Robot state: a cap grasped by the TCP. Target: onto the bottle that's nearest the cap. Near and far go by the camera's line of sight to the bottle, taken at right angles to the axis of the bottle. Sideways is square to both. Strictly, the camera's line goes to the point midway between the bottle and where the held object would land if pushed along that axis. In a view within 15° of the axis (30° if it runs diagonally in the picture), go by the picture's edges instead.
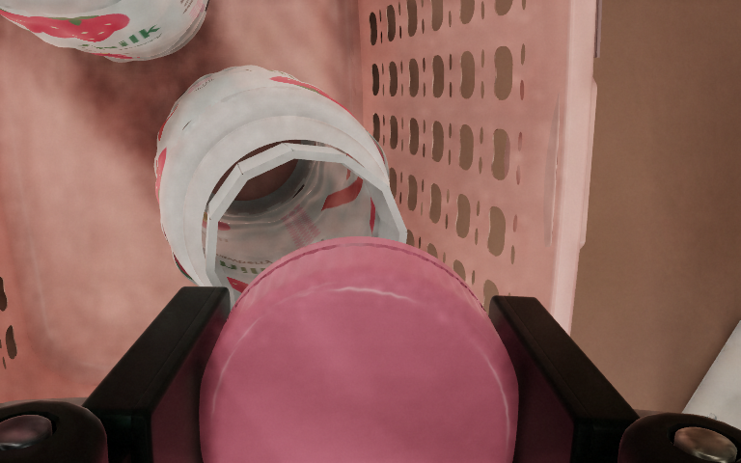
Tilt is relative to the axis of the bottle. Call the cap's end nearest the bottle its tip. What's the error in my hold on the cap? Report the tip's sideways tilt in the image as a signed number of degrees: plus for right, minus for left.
10.7°

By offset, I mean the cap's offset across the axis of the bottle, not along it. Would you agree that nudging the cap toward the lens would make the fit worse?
No
